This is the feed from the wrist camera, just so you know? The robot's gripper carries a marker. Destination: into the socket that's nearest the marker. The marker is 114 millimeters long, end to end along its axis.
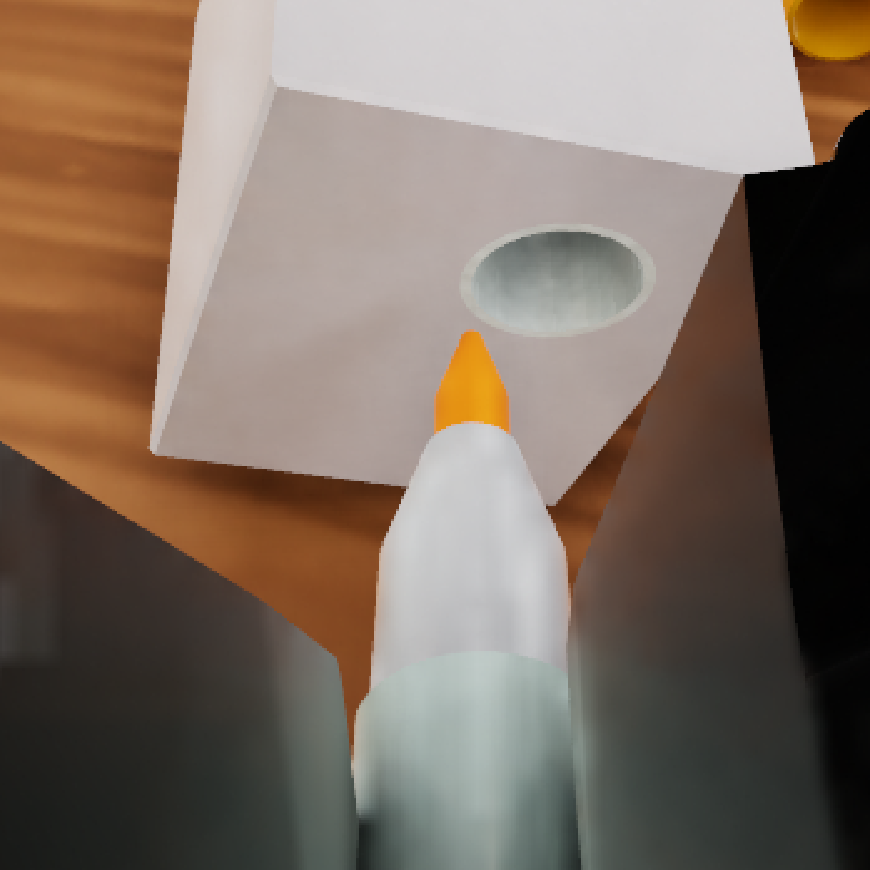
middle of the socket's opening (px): [557, 283]
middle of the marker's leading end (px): [471, 331]
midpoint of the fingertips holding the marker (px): [448, 747]
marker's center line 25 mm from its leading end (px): [471, 707]
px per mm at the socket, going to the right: 14.6
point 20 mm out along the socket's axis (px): [577, 555]
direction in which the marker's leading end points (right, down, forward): [0.02, -0.70, 0.72]
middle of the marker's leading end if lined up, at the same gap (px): [565, 394]
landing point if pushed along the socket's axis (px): [467, 215]
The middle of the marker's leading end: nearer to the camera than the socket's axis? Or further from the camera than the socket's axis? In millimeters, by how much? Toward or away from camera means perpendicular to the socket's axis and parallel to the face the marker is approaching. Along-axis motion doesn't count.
nearer, 8.2 mm
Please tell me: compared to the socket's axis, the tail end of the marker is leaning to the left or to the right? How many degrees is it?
left, 1.1°
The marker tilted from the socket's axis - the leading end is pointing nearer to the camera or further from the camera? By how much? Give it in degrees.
further, 9.9°
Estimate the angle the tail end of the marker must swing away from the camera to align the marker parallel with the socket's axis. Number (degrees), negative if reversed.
9.9
